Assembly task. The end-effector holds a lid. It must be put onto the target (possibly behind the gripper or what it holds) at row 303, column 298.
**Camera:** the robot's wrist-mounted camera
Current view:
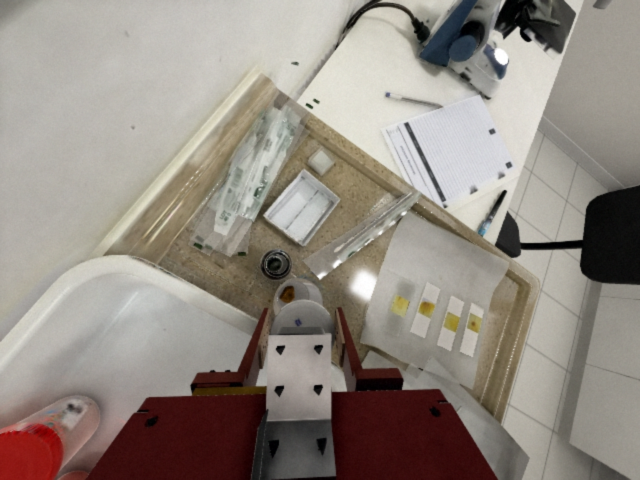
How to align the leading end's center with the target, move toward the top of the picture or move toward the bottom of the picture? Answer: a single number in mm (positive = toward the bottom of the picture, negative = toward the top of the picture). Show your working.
Leading end at x=303, y=331, target at x=298, y=303
Gap along the axis ≈ 29.8 mm
Pushed straight on, it lands at x=298, y=323
Its miss has a component of 19.3 px toward the bottom of the picture
Scale that way ≈ 1.04 px/mm
Offset = 19.3 / 1.04 = 18.6 mm
=> -18.6
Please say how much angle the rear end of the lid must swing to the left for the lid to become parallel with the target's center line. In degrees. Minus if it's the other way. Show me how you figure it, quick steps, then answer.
Leading end at x=303, y=331
10 mm back along its center line: x=302, y=335
If it were straight, that would be at x=304, y=335
The difference has a component of 2.1 px to the left
At about 1.22 px/mm, that's 2.1 / 1.22 = 1.7 mm
Its rear end leans asin(1.7 / 10) = 10° that way, so its leading end points to the right
=> -10
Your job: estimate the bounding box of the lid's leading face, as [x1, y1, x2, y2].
[271, 299, 334, 365]
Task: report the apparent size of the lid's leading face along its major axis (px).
67 px
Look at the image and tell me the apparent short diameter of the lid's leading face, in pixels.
63 px
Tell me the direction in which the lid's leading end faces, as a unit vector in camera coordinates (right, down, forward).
[-0.06, 0.12, 0.99]
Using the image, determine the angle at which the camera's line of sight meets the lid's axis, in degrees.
16°
